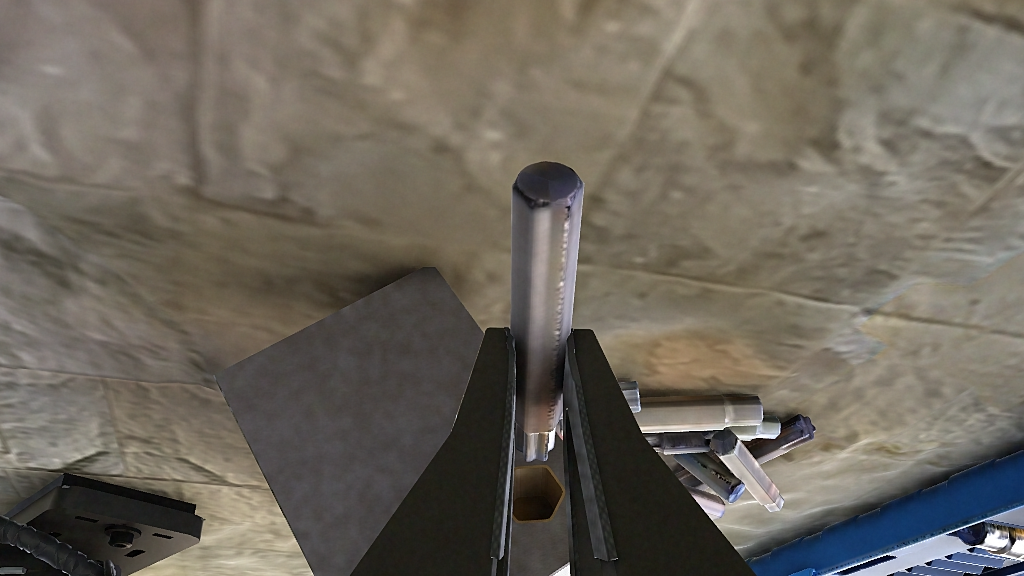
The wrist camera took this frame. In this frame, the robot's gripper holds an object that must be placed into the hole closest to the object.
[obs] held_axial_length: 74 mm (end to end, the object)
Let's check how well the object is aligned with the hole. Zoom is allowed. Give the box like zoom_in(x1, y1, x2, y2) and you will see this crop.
zoom_in(370, 296, 650, 576)
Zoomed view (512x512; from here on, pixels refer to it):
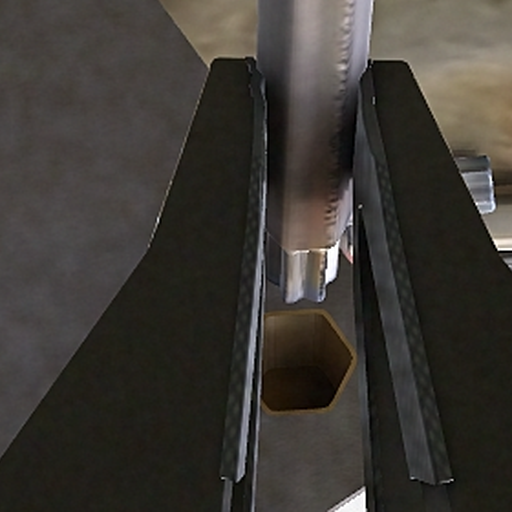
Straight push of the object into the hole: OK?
Not yet. Swing the object's tail end 9° nearer to the camera, pivoting on its leading end. Then slide it straight in.
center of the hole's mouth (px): (296,361)
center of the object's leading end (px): (301,278)
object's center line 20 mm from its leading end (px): (306,178)
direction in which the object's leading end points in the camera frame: [-0.01, 0.68, 0.73]
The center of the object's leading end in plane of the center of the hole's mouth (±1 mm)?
no
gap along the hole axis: 28 mm
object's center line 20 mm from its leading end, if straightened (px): (303,203)
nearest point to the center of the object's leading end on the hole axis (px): (299,277)
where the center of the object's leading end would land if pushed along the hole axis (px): (298,362)
